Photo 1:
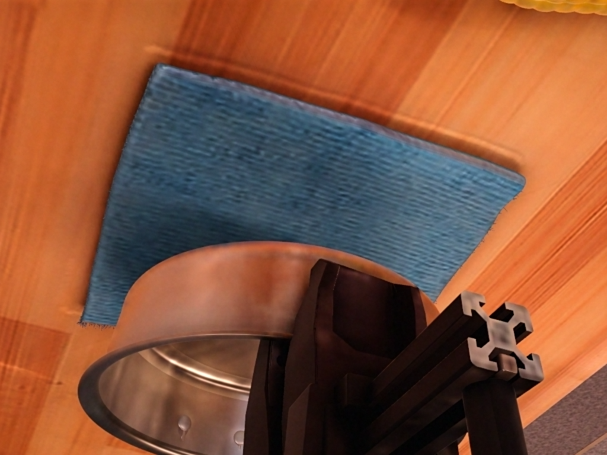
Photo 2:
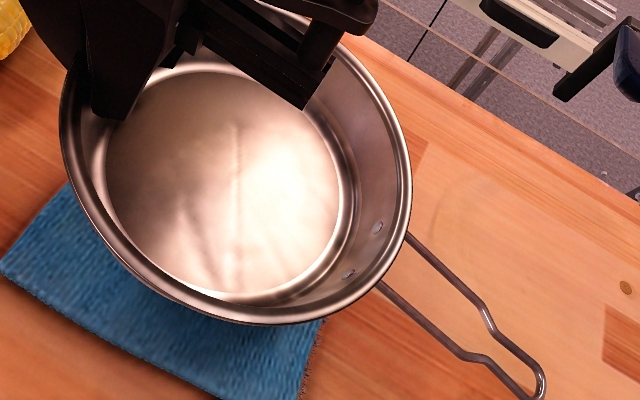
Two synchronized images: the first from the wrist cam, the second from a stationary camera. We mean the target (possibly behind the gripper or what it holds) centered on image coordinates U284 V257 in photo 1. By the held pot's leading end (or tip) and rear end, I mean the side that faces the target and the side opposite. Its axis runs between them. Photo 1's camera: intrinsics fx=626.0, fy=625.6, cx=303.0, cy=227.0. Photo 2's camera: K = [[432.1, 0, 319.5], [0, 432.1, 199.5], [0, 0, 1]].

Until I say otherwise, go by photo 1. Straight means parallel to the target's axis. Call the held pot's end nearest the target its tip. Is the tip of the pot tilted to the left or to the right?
The tip is tilted to the right.

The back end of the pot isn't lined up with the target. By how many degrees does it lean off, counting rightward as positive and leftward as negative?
-6°

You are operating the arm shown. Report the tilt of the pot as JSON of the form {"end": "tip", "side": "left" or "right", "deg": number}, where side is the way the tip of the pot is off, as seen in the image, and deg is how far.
{"end": "tip", "side": "right", "deg": 6}

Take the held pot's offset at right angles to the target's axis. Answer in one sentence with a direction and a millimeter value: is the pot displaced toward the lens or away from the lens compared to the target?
It is displaced 1 mm away from the lens.

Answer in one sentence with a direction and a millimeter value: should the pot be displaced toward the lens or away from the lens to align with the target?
It should be displaced 1 mm toward the lens.

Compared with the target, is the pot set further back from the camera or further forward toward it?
Further back

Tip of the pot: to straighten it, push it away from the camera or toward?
Away
